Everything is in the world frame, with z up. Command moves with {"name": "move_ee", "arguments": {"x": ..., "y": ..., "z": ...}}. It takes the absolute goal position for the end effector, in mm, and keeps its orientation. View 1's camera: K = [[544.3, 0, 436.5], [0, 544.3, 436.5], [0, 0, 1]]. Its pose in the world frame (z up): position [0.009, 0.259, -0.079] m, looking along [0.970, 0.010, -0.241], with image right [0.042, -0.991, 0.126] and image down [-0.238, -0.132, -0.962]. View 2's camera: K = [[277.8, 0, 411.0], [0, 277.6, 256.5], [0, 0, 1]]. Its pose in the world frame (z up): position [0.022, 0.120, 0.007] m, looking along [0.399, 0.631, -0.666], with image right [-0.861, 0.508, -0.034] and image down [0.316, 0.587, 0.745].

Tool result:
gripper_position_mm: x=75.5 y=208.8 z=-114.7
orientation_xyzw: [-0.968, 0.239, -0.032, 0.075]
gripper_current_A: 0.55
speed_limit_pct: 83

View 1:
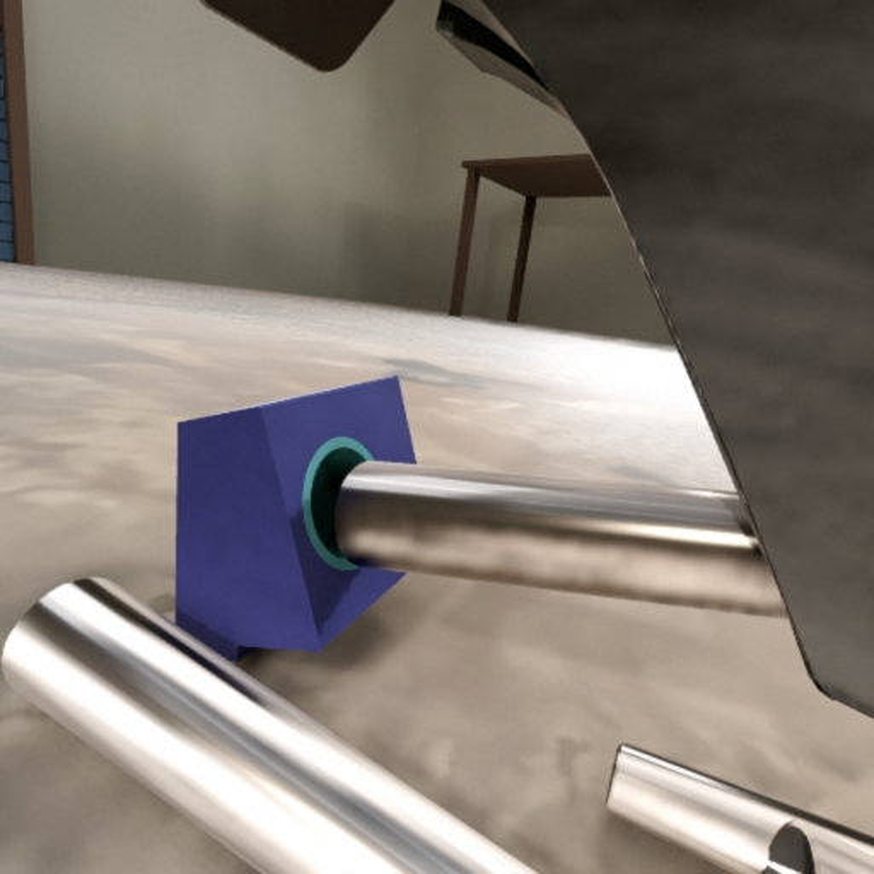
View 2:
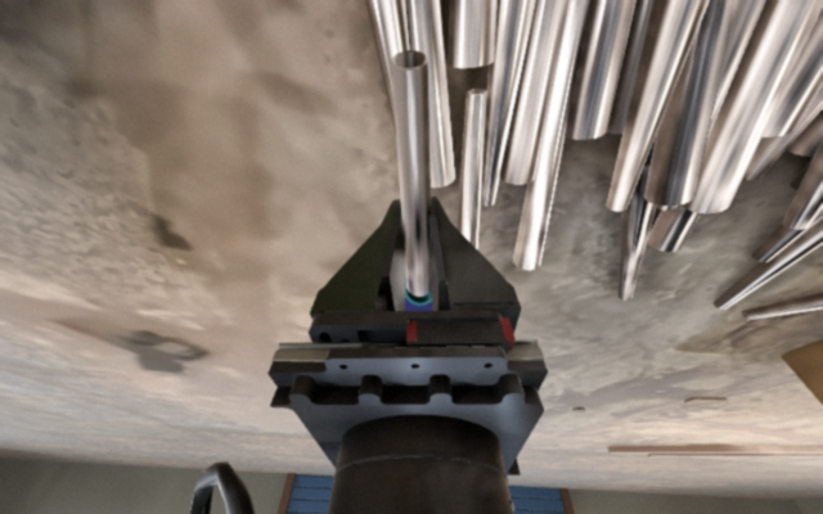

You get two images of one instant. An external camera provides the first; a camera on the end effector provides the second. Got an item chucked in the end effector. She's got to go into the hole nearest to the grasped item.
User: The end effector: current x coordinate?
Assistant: 75.5
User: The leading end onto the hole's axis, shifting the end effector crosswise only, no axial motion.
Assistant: {"name": "move_ee", "arguments": {"x": 75.6, "y": 209.7, "z": -112.3}}
